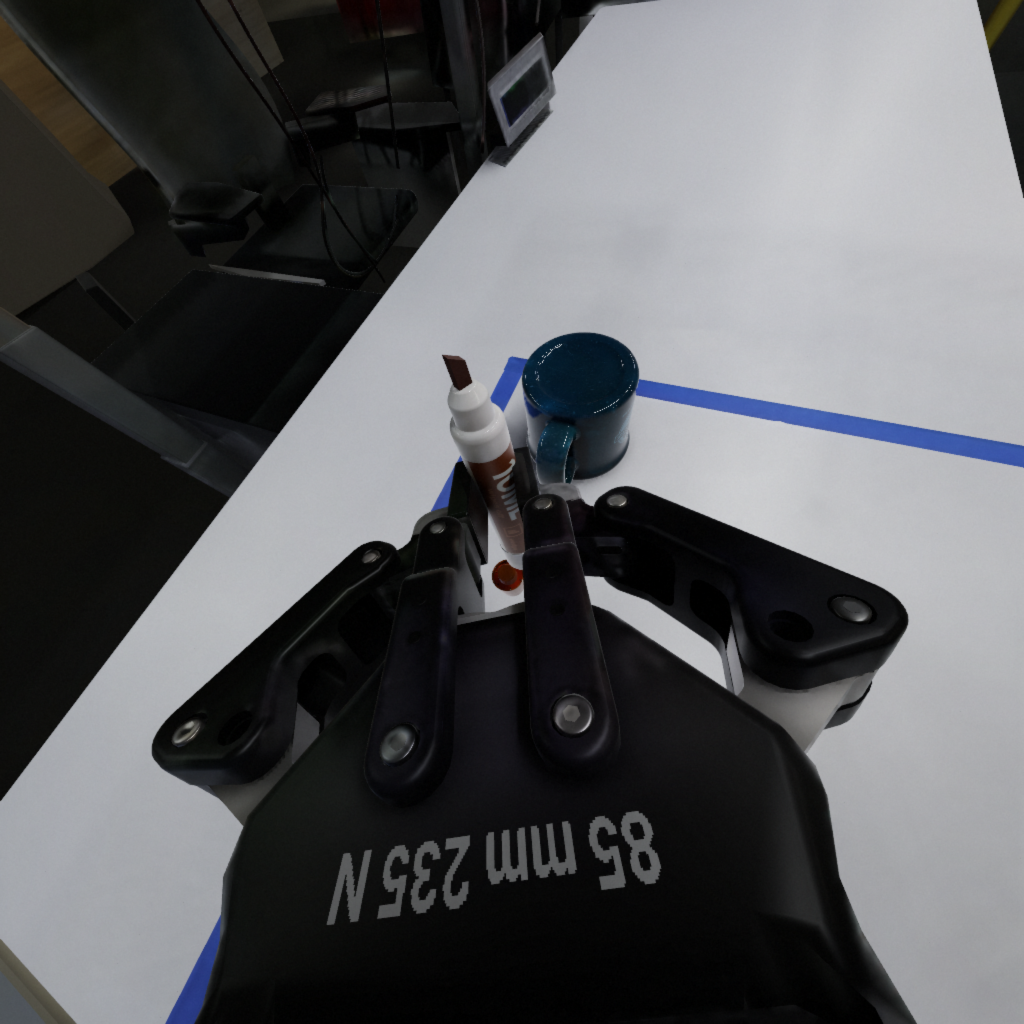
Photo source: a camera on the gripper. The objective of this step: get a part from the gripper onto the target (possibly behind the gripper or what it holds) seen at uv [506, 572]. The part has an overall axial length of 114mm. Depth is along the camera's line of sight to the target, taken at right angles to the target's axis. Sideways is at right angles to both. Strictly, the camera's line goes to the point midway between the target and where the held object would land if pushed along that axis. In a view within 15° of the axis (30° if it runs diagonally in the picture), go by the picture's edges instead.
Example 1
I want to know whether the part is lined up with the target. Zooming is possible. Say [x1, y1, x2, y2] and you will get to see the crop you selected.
[460, 510, 570, 620]
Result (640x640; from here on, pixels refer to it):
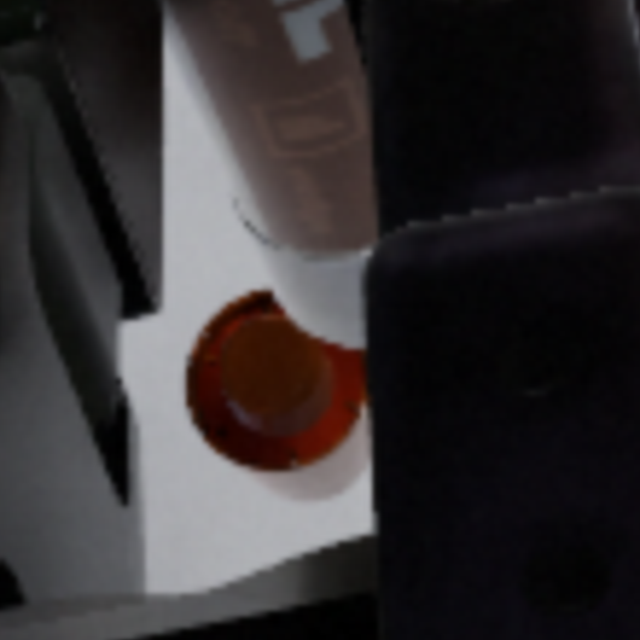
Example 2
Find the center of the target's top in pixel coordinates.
(268, 361)
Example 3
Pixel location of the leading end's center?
(370, 253)
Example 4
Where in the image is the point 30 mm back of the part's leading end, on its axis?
(306, 75)
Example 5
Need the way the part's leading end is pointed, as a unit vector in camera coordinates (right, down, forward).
[0.19, 0.54, 0.82]
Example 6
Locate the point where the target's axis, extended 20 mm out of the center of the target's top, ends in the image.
(232, 295)
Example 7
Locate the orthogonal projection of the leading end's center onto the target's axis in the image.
(224, 280)
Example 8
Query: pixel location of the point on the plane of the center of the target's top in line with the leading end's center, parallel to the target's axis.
(399, 337)
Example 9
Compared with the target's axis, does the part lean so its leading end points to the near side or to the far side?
Near side
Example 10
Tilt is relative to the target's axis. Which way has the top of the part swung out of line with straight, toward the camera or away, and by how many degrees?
Away from the camera, 7°
